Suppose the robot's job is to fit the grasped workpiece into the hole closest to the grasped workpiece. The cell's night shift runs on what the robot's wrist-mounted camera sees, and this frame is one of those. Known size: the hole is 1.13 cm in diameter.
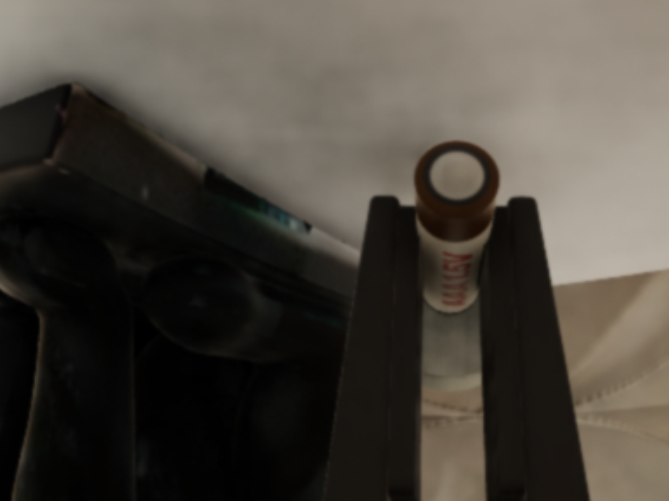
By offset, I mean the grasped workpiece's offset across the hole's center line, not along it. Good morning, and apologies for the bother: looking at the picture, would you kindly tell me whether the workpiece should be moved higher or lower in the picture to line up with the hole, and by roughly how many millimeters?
Higher, by 2 mm
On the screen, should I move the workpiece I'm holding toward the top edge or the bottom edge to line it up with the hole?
top
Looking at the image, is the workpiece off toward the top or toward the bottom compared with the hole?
It's off toward the bottom of the image.
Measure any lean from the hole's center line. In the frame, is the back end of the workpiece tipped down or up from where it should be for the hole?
up
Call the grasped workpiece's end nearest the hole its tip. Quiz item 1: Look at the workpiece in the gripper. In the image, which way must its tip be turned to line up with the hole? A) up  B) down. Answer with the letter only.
A
